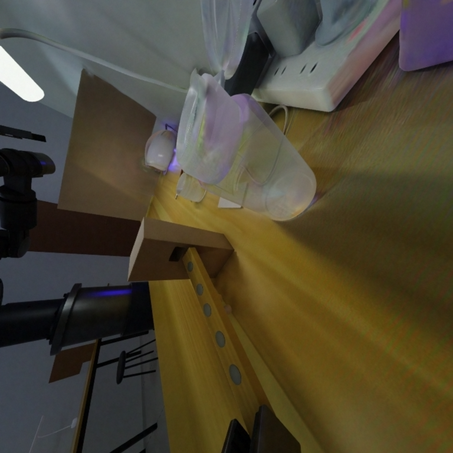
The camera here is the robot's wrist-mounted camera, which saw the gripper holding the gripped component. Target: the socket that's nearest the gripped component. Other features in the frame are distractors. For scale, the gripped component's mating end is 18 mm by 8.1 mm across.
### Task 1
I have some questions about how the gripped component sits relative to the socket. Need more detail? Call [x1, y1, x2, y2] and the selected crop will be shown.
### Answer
[140, 200, 240, 300]
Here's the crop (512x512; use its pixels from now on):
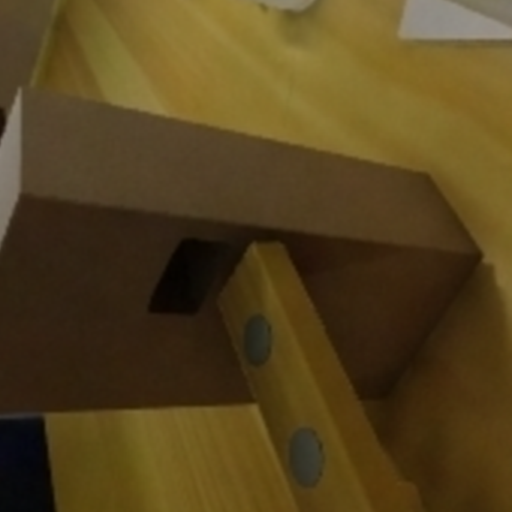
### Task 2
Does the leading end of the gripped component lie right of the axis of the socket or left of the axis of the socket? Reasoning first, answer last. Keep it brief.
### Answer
Leading end at (249, 270), socket at (188, 278)
Gap along the axis ≈ 3.0 mm
Pushed straight in, it lands at (246, 261)
Its miss has a component of 60.0 px right
Scale that way ≈ 5.02 px/mm
Offset = 60.0 / 5.02 = 12.0 mm
So: Right
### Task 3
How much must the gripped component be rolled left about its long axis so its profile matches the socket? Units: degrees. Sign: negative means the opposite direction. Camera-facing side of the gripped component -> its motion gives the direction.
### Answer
1
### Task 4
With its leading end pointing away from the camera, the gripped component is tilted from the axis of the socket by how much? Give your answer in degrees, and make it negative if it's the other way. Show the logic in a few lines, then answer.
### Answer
If it were straight, the gripped component would be seen about 47° from end-on
It's seen about 55° from end-on
Its rear end leans 55 - 47 = 8° away from the camera, so its leading end points towards the camera
So: -8
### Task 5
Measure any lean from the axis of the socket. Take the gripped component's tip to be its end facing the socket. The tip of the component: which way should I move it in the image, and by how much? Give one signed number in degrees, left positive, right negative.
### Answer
-4°
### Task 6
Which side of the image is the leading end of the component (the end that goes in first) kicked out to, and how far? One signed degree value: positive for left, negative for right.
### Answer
4°
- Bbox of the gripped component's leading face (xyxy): [215, 240, 284, 299]
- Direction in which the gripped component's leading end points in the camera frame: [-0.49, -0.64, 0.59]
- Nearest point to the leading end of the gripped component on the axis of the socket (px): (191, 288)
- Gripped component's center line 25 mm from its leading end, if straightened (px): (280, 364)
